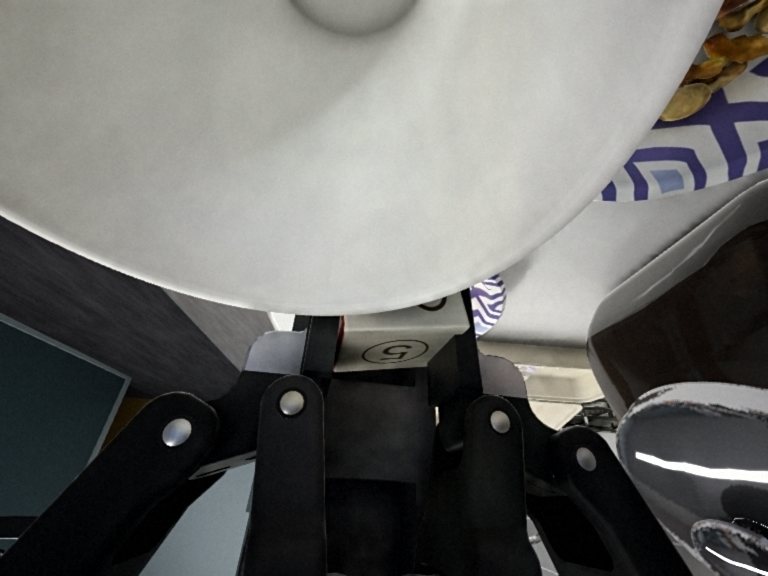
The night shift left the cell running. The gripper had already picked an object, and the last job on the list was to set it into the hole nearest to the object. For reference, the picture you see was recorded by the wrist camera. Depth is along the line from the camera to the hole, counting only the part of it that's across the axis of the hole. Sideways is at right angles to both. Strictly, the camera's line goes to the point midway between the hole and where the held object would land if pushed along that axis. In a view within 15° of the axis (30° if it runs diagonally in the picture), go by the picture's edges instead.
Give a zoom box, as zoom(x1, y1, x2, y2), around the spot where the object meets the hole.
zoom(290, 260, 460, 430)
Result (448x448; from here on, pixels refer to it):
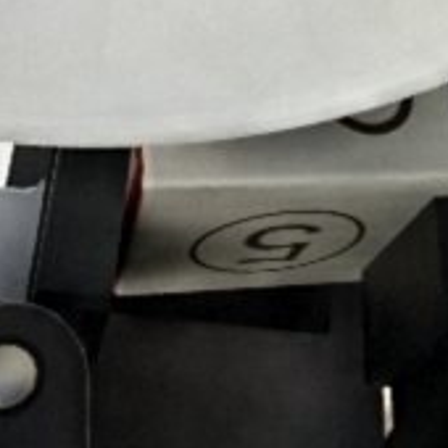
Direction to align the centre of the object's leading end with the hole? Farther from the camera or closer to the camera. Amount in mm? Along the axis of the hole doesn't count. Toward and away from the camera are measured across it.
0 mm
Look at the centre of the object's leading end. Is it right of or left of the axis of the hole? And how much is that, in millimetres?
0 mm
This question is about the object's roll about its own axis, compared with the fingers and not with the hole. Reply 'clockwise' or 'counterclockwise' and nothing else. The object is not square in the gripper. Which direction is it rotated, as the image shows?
counterclockwise
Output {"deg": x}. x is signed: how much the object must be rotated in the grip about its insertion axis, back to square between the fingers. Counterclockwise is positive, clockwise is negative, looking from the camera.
{"deg": -10}
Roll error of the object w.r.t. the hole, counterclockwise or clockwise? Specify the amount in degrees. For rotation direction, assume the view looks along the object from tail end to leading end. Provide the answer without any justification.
Counterclockwise, 10°
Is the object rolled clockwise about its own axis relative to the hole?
No
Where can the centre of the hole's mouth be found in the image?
(217, 205)
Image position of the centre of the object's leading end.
(230, 169)
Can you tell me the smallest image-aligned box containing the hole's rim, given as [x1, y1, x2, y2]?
[81, 87, 330, 335]
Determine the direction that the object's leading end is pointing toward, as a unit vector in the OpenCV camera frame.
[-0.21, 0.51, 0.83]
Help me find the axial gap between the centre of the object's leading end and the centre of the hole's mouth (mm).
11 mm
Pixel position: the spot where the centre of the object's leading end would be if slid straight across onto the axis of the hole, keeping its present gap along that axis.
(232, 171)
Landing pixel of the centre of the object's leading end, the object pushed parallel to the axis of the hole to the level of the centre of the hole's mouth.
(215, 203)
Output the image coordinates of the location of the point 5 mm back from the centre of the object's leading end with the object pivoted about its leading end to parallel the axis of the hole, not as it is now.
(238, 152)
